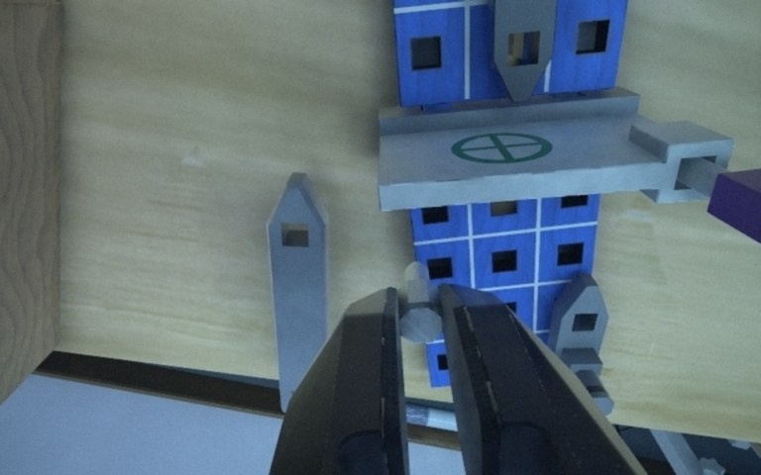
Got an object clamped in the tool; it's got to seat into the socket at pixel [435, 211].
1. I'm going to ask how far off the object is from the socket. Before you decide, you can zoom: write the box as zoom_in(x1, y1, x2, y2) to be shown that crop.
zoom_in(310, 160, 490, 340)
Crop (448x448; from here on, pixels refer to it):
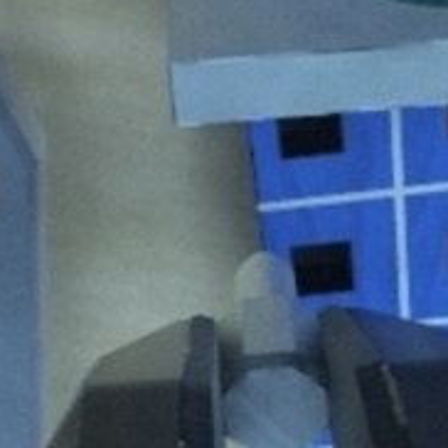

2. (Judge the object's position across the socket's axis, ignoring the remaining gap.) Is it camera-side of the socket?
No.

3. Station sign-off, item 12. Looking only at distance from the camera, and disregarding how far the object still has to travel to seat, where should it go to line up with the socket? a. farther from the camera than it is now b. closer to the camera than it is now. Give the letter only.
b

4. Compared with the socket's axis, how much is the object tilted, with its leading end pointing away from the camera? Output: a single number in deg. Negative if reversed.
5
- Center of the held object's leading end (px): (263, 267)
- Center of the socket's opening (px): (310, 127)
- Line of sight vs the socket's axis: 26°
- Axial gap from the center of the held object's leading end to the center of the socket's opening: 25.9 mm
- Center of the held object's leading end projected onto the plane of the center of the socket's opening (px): (252, 161)
